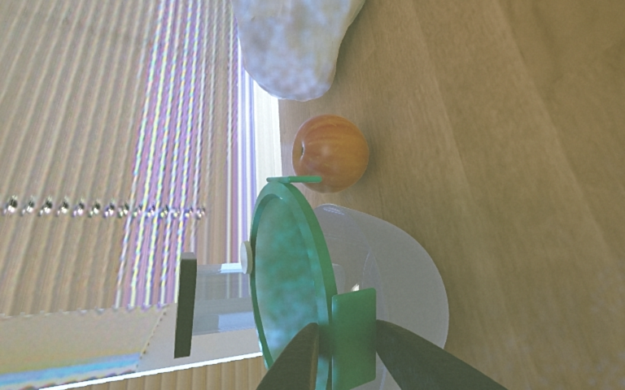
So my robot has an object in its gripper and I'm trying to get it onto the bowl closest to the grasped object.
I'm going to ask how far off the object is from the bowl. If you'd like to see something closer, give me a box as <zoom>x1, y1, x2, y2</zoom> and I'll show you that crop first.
<zoom>160, 20, 530, 390</zoom>
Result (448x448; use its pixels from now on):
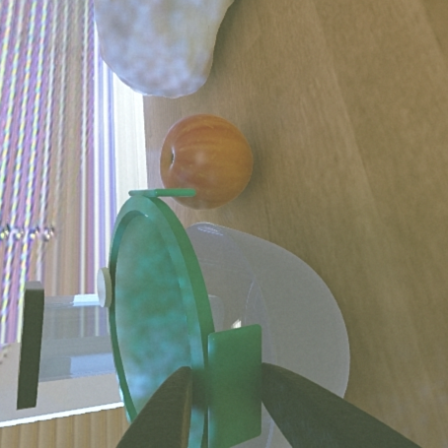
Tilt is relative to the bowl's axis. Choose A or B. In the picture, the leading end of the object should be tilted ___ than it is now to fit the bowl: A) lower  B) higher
A
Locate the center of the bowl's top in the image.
(196, 343)
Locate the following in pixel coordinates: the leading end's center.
(179, 319)
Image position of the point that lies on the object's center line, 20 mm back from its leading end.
(146, 325)
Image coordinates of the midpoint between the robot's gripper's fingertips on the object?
(224, 379)
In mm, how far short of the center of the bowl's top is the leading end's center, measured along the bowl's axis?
9.2 mm
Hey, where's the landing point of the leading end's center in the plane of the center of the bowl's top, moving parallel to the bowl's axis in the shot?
(193, 318)
